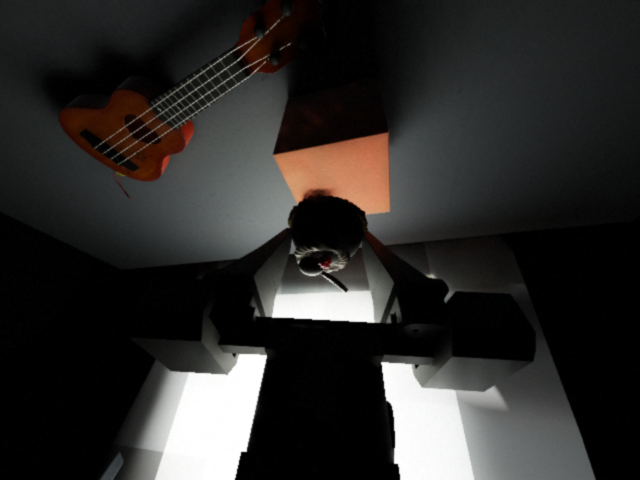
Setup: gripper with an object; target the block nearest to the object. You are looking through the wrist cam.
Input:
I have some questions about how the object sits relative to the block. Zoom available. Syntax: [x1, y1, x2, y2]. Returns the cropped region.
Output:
[160, 40, 460, 340]
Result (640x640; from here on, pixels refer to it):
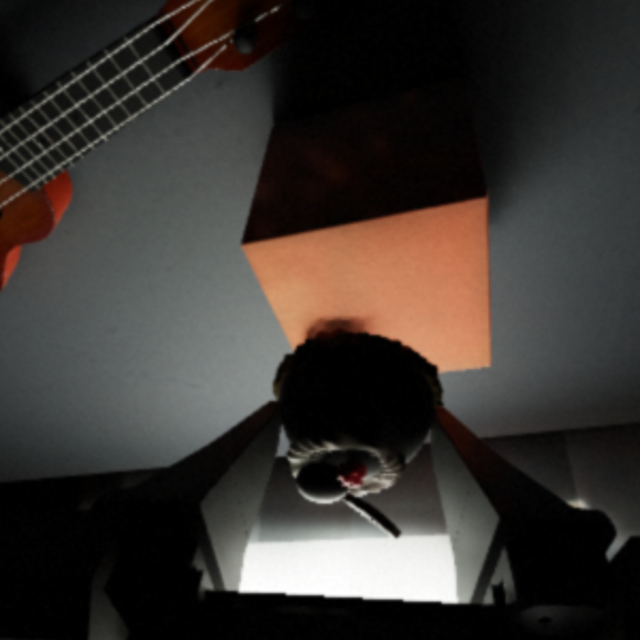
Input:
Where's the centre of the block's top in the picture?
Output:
[380, 312]
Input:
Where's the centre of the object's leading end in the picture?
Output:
[358, 389]
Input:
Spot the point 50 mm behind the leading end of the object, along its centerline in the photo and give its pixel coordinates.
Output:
[349, 507]
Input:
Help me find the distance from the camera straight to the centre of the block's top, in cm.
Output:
24.6 cm
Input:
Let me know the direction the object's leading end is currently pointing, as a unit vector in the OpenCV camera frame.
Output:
[0.08, -0.83, 0.56]
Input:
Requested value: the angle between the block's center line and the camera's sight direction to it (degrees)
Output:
44 deg
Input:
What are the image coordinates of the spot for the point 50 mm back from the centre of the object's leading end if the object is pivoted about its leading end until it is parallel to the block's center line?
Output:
[352, 508]
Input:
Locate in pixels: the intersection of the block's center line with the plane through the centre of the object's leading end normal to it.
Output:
[377, 412]
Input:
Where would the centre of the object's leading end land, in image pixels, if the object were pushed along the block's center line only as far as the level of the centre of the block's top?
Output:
[363, 287]
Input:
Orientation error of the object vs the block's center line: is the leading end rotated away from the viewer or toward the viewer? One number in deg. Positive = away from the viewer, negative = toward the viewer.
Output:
0
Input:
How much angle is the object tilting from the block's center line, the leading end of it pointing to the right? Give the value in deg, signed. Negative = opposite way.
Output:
1
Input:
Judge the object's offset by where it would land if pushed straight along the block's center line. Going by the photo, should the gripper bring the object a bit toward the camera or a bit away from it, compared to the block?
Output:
A bit away from the camera, 15.4 mm.
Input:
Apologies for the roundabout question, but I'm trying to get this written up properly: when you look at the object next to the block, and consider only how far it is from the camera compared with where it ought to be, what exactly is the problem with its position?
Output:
It's too close to the camera
